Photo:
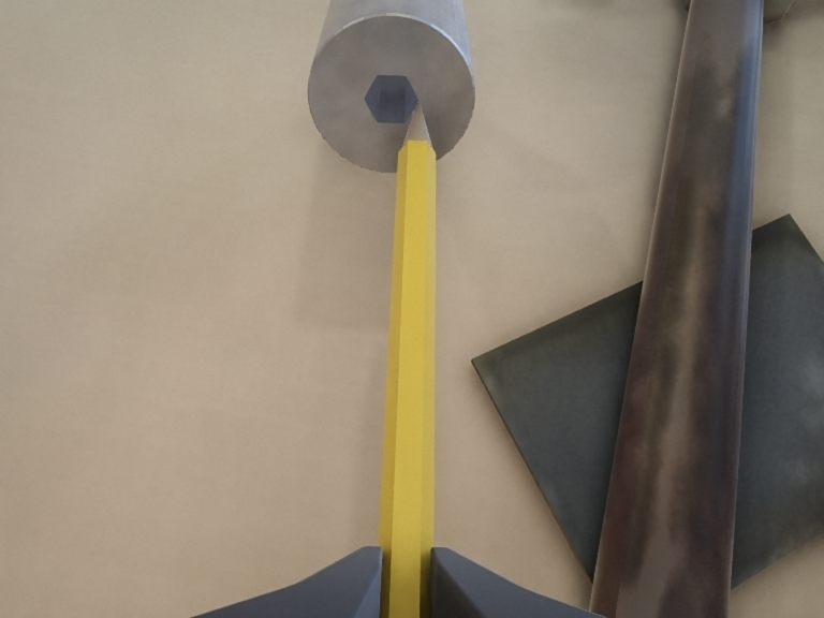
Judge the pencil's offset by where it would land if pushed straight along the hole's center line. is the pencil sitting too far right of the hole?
yes

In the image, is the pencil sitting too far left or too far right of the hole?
Right

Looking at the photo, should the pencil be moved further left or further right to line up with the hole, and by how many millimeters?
Further left, 6 mm

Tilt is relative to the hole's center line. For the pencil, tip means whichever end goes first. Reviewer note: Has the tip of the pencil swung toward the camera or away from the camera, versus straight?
The tip has swung 13° toward the camera.

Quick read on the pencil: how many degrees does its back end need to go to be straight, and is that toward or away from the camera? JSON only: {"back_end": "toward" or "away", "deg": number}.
{"back_end": "toward", "deg": 13}
